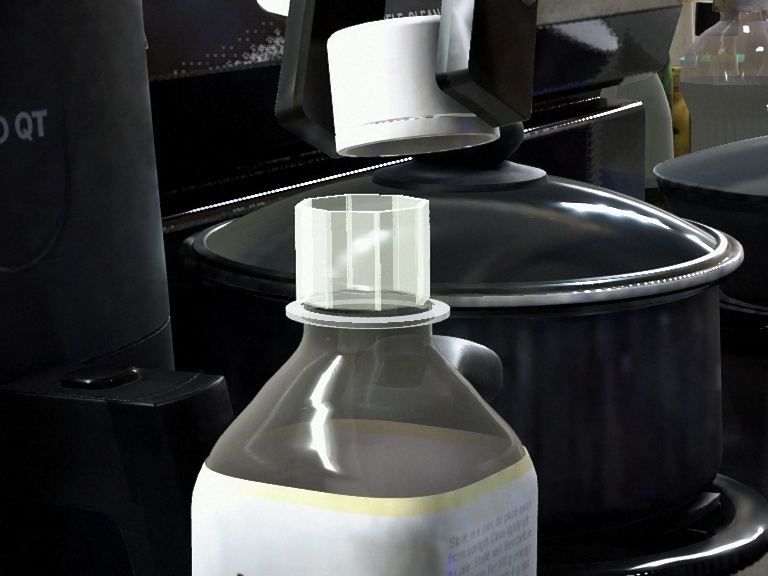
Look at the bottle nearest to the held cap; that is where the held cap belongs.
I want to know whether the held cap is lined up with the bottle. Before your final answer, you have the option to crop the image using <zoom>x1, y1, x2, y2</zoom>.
<zoom>200, 0, 670, 470</zoom>
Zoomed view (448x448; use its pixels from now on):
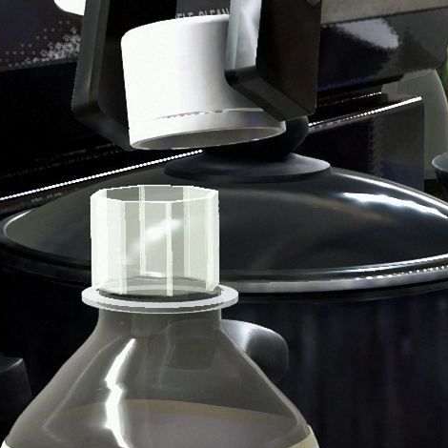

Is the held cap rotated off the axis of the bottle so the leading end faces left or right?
Right

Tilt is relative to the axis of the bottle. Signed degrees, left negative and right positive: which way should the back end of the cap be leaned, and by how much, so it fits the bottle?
+5°

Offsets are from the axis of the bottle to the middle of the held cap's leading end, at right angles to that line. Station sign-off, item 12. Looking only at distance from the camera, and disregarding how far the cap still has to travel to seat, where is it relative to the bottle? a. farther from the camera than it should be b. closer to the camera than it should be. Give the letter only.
b

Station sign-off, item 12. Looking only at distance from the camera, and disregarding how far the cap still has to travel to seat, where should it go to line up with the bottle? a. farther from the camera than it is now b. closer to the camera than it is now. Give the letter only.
a

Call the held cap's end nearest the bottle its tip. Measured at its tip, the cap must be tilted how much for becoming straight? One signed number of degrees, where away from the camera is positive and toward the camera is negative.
+11°

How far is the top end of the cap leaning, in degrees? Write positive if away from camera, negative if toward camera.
+11°

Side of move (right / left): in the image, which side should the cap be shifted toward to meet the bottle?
Left
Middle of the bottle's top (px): (154, 192)
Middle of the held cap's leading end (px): (208, 140)
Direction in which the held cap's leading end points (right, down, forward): [0.11, 0.99, -0.03]
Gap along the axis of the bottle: 11.2 mm
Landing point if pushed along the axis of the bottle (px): (209, 196)
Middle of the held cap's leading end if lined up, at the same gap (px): (153, 137)
